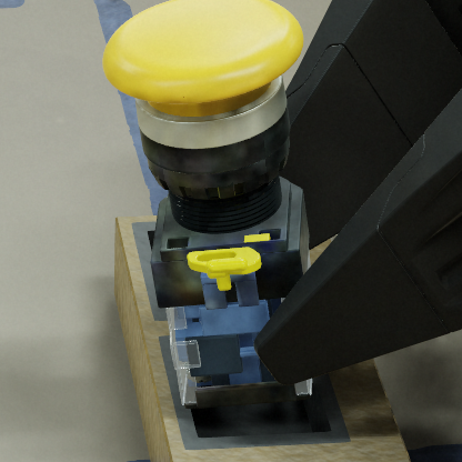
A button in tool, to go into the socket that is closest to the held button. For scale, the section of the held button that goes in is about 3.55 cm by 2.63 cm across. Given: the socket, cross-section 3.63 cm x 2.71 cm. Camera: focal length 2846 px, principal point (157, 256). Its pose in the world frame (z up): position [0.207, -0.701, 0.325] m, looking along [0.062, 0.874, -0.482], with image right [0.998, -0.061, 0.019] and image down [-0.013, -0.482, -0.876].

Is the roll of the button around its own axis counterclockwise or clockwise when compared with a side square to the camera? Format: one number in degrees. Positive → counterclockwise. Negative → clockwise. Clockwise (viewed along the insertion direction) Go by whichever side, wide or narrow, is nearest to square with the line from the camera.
-8
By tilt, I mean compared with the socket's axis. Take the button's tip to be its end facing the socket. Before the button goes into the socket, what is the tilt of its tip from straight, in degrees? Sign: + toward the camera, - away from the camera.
-3°
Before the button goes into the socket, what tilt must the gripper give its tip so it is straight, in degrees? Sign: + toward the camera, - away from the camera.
+3°
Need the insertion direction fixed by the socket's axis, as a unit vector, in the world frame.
[0.00, 0.00, -1.00]
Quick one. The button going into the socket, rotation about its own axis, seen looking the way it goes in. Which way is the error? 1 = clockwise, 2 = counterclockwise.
1
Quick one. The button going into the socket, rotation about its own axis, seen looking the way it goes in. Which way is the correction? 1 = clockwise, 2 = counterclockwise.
2
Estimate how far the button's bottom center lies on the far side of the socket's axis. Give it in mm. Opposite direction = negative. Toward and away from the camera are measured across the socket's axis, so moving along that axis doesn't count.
0.6
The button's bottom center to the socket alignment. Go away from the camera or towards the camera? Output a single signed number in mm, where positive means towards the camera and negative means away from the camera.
0.6
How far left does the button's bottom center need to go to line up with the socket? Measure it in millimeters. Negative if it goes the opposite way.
-0.3
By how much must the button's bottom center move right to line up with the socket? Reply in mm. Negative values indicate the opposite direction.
0.3
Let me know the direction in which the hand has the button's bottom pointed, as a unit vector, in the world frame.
[0.17, 0.03, -0.99]
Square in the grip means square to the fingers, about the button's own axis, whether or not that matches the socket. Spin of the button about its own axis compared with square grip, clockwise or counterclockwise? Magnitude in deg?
19° clockwise
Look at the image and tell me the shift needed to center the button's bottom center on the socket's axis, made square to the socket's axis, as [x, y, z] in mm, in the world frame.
[0.3, -0.6, 0.0]
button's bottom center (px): (250, 360)
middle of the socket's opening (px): (251, 387)
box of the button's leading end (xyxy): [182, 311, 316, 412]
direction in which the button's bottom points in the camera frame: [0.15, 0.84, 0.51]
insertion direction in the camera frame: [-0.02, 0.88, 0.48]
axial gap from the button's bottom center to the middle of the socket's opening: 6.1 mm
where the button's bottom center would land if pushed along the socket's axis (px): (249, 386)
